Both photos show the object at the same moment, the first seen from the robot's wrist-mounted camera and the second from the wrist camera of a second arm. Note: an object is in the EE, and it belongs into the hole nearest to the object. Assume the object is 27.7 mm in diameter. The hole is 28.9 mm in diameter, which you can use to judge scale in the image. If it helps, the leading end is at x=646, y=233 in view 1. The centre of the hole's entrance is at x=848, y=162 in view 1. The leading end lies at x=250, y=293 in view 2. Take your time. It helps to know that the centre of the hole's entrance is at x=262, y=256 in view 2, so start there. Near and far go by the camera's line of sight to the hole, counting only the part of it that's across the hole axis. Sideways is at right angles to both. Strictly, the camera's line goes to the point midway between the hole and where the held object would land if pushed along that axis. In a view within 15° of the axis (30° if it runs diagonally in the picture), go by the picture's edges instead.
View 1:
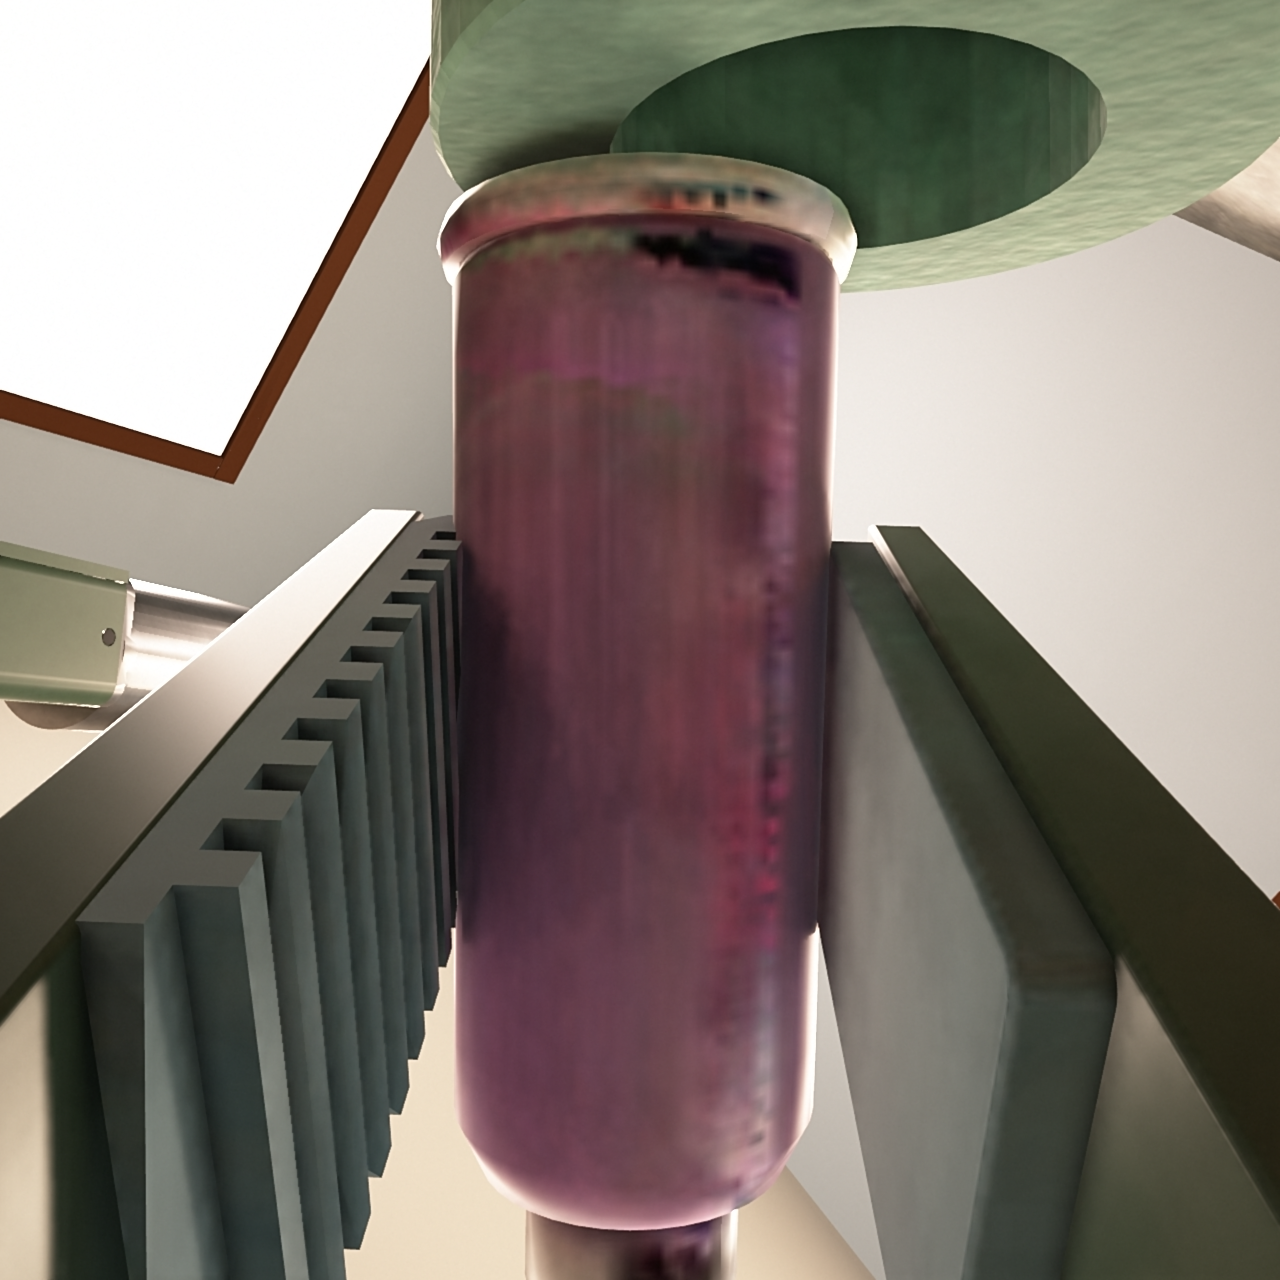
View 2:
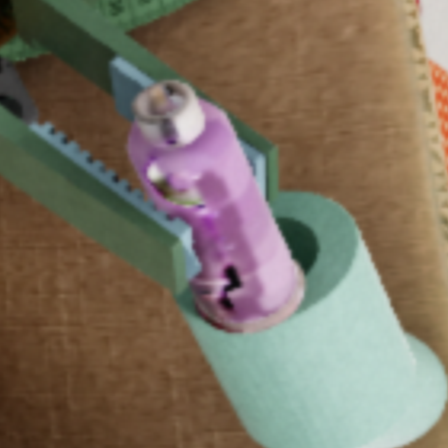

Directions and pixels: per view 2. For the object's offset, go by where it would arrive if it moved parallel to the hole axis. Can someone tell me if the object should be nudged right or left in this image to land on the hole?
It should be nudged right.
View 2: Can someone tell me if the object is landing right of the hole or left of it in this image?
It's landing left of it.
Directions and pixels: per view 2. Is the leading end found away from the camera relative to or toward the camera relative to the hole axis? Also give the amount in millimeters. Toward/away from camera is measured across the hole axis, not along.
13 mm toward
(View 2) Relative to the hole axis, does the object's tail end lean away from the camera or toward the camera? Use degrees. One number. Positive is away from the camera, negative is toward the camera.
-2.3
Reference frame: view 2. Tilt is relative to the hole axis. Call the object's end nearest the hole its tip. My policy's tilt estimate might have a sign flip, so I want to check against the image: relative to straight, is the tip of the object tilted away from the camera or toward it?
The tip is tilted away from the camera.
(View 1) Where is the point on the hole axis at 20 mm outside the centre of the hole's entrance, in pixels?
x=848, y=496
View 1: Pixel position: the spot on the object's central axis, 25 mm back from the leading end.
x=647, y=610
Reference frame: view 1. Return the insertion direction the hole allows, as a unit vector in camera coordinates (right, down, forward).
[0.00, -1.00, 0.02]
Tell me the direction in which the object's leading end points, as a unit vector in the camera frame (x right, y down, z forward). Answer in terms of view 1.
[0.00, -1.00, -0.03]
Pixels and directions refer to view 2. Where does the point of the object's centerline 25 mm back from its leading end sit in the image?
x=222, y=228
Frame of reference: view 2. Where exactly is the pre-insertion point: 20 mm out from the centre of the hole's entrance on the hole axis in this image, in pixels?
x=238, y=204
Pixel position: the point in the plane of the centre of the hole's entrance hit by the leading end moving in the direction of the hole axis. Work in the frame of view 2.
x=252, y=297
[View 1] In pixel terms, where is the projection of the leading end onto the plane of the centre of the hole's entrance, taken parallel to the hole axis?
x=646, y=212
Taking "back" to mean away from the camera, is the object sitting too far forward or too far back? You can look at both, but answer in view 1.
too far back
